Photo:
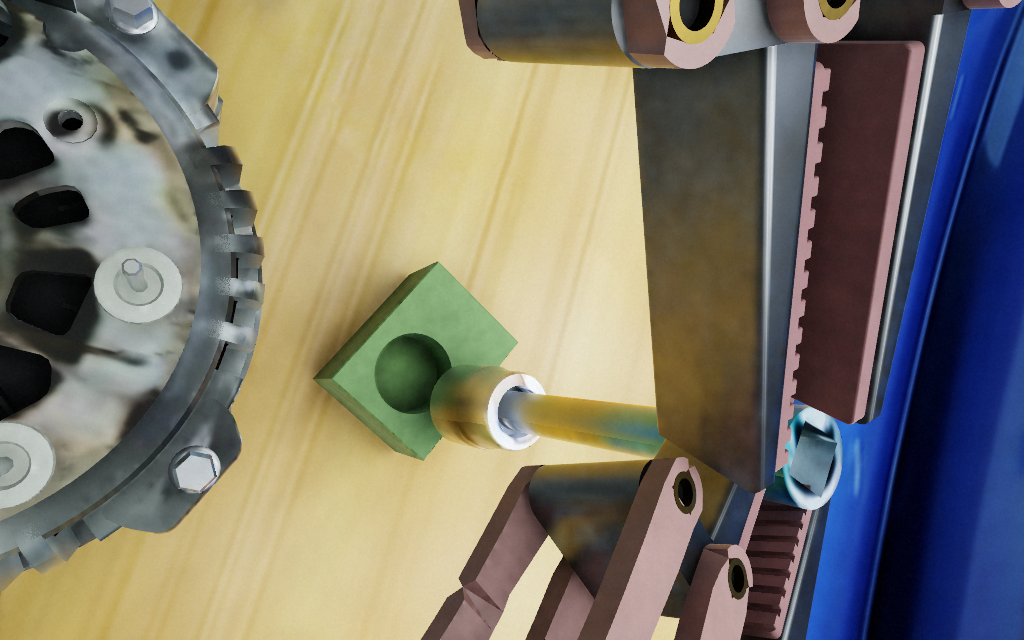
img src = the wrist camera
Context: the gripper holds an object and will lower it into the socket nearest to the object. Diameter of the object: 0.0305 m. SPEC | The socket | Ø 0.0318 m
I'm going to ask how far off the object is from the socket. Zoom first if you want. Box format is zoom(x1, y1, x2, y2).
zoom(330, 270, 690, 630)
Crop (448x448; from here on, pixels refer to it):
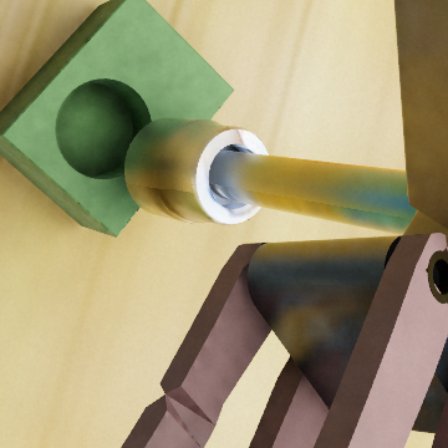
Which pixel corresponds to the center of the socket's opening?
x=104, y=128
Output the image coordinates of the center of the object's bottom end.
x=166, y=166
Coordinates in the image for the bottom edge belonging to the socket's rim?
x=102, y=179
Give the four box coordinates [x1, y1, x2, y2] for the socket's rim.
[55, 78, 151, 179]
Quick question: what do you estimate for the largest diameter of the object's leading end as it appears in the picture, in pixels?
99 px
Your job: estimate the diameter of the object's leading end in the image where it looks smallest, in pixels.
82 px
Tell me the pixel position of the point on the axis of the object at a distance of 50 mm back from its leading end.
x=267, y=180
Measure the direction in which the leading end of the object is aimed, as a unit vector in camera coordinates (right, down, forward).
[-0.59, 0.03, 0.81]
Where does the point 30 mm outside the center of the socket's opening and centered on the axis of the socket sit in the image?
x=137, y=127
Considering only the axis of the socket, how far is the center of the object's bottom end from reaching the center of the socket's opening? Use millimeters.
12.1 mm
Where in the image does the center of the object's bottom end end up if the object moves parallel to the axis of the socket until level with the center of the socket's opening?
x=152, y=165
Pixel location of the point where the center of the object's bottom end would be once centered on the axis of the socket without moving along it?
x=117, y=128
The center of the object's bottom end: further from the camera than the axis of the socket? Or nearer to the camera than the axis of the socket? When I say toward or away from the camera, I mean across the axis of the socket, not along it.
Further
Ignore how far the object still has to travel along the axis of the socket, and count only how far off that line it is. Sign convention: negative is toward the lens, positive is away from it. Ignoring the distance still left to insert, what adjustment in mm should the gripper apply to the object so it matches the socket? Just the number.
-16.5
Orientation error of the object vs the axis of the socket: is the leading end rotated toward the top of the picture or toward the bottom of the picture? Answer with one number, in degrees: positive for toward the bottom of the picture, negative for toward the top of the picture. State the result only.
-2
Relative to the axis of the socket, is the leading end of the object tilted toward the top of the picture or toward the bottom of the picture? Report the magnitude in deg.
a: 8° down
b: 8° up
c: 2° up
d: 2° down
c
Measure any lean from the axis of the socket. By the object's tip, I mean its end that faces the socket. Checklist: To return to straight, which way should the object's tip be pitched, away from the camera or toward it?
The tip should be pitched 10° away from the camera.
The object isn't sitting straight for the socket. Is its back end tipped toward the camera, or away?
Away
